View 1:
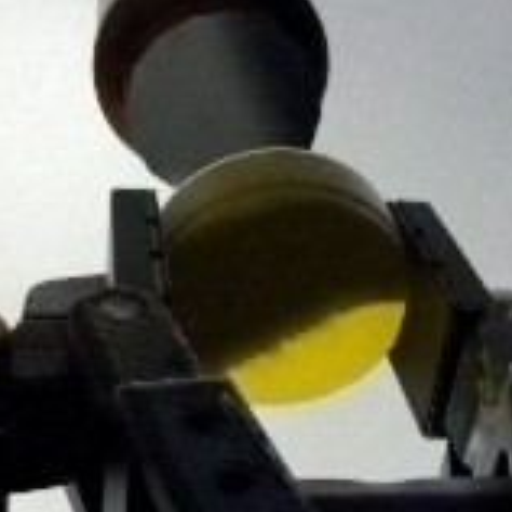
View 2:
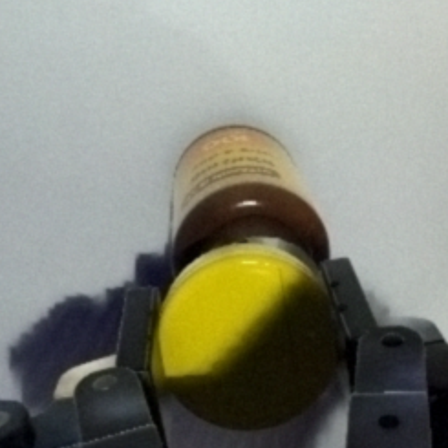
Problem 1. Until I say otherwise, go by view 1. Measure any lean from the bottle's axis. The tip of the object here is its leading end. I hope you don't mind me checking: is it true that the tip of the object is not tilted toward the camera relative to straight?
No
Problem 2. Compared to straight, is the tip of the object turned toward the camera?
Yes
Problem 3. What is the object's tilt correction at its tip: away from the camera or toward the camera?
The tip needs 11° away from the camera.
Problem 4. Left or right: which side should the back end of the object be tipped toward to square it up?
Right
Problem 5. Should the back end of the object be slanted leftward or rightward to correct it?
It should be slanted rightward.
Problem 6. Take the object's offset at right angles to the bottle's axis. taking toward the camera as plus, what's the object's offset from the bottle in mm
-12.4 mm
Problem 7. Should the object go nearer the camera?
Yes
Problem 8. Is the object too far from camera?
Yes
